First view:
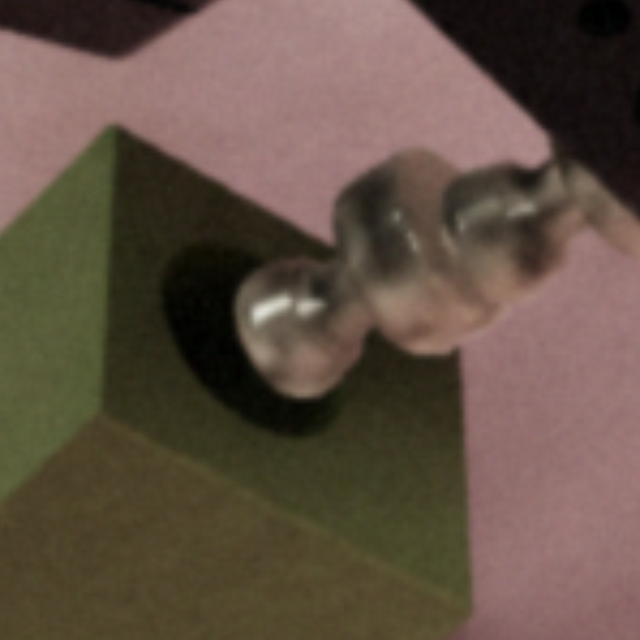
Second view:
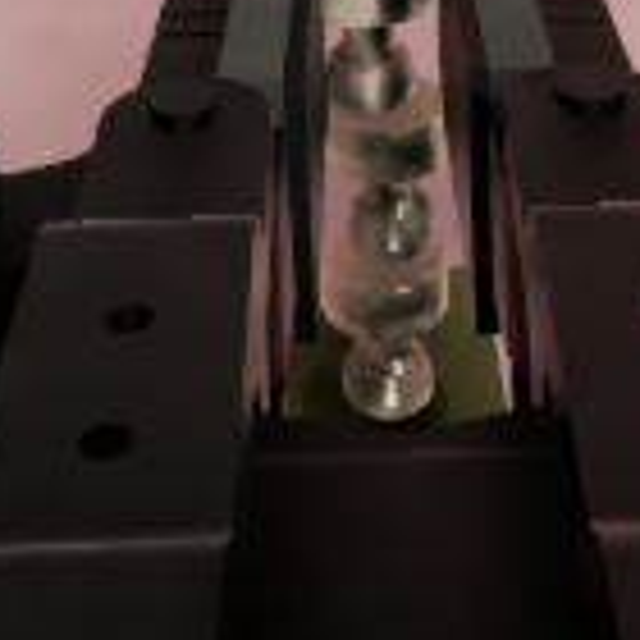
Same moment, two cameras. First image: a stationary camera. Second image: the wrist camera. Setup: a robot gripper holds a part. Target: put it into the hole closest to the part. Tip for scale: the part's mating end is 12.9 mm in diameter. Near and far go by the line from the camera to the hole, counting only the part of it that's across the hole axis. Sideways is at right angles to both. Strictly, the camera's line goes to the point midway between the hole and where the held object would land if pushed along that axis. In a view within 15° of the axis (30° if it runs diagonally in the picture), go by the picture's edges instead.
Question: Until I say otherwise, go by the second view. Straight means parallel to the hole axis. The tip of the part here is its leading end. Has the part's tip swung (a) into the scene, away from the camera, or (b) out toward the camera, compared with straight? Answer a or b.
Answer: b
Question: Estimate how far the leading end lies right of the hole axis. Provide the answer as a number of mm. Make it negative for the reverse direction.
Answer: 1.8
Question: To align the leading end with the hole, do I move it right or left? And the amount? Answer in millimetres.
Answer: 1.8 mm left
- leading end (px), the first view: (267, 344)
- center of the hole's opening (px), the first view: (253, 338)
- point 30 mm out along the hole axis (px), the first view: (545, 75)
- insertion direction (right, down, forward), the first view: [-0.59, 0.56, 0.58]
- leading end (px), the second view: (389, 397)
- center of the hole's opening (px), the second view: (372, 409)
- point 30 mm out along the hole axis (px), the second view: (363, 181)
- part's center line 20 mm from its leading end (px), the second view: (382, 221)
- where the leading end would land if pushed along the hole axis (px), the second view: (389, 408)
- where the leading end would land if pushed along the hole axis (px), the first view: (253, 357)
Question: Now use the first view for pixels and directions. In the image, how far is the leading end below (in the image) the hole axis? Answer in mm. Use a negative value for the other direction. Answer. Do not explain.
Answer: 0.9
